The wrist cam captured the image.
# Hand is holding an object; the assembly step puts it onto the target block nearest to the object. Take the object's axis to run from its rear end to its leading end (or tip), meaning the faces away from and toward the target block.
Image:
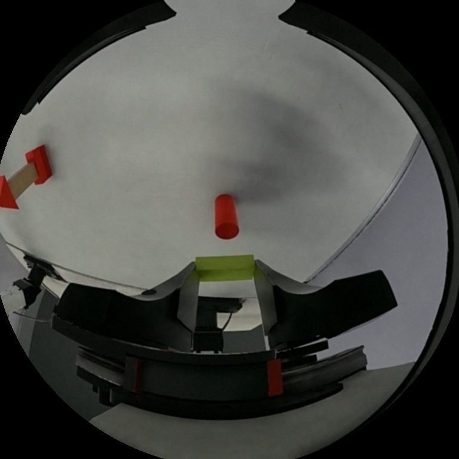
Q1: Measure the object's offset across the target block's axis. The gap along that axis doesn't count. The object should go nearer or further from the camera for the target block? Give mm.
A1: Nearer, 10.5 mm.
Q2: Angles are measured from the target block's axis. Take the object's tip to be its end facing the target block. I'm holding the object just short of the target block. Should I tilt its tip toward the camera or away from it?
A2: Away from the camera.
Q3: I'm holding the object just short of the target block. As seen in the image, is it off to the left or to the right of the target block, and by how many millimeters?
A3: To the left, 4.2 mm
